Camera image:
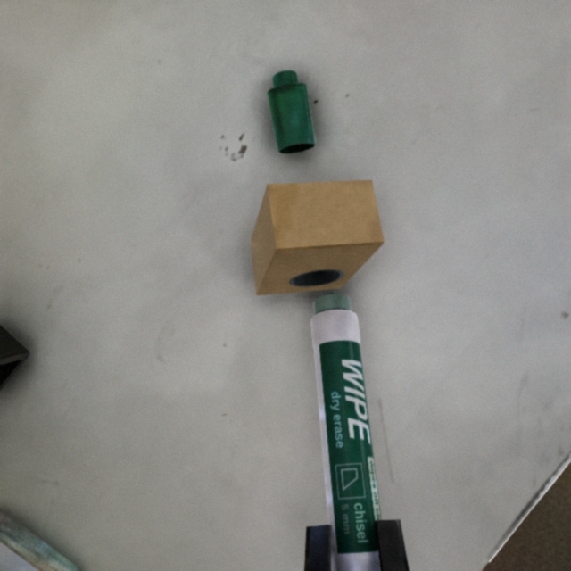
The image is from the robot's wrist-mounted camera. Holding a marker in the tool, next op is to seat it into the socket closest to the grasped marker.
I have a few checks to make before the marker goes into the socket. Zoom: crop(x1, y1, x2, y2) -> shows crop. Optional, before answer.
crop(160, 230, 410, 480)
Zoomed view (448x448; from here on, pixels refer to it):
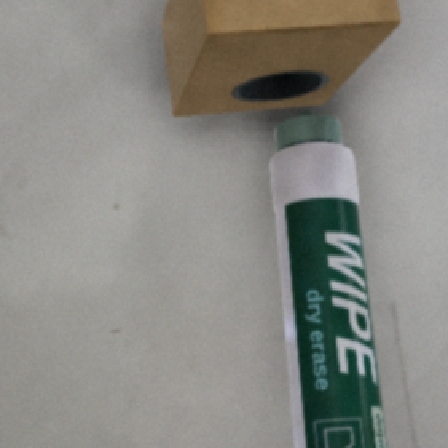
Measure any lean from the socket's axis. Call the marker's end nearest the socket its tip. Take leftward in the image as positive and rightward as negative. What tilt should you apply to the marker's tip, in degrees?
3°
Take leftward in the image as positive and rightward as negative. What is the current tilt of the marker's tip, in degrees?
-3°
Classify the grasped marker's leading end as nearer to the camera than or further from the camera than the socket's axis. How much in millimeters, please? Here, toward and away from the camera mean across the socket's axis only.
4 mm further
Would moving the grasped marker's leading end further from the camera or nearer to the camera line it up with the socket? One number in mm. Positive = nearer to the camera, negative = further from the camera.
4
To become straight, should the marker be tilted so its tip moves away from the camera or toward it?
It should be tilted so its tip moves toward the camera.
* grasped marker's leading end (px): (305, 110)
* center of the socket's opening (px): (280, 87)
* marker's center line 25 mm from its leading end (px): (317, 228)
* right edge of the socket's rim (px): (322, 80)
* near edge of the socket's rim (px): (277, 75)
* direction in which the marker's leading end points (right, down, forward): [-0.06, -0.91, 0.42]
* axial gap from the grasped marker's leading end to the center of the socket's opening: 5 mm
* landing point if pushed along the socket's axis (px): (301, 88)
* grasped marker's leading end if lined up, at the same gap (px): (283, 109)
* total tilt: 10°
